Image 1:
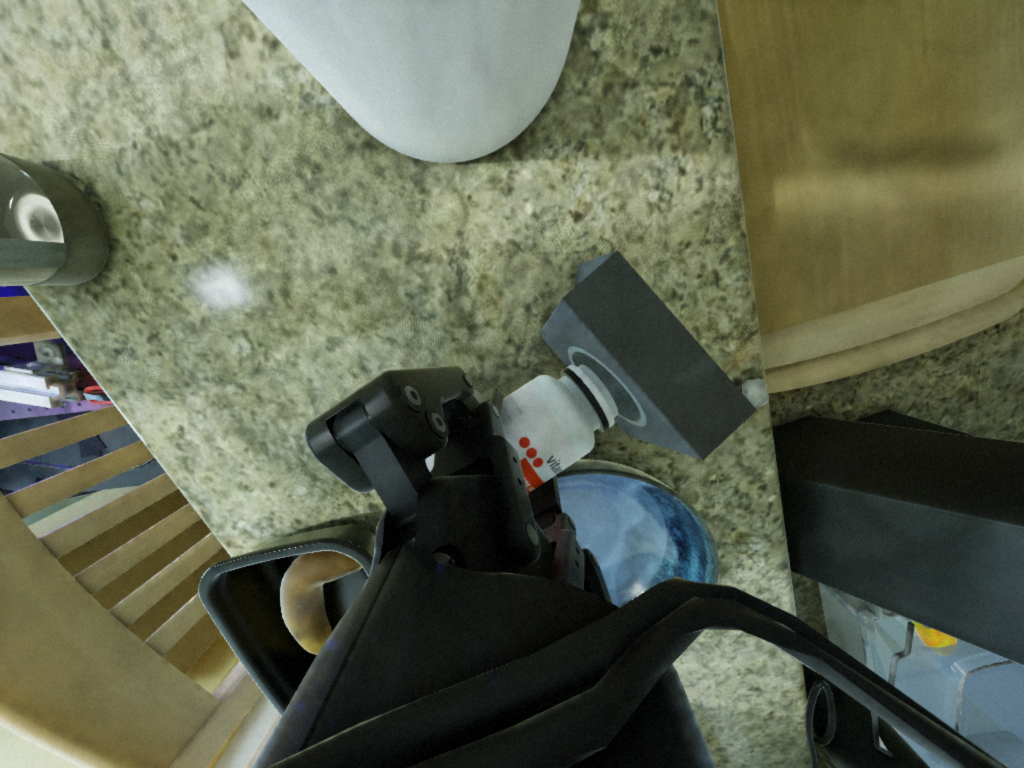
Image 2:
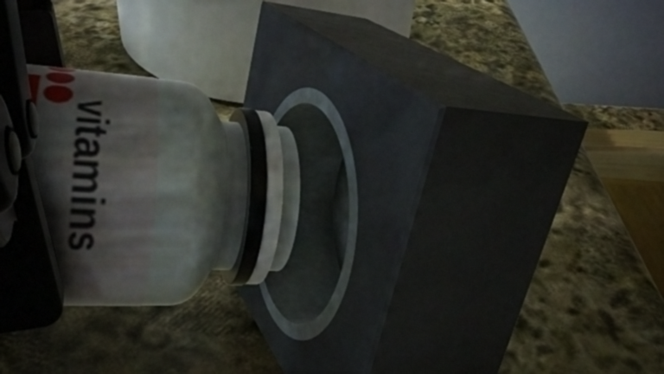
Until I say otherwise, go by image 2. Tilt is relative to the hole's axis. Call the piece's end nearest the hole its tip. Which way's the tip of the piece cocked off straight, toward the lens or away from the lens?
Toward

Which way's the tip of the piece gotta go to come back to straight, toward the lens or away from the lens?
Away

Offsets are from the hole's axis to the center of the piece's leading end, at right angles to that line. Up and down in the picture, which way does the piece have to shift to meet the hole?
Down
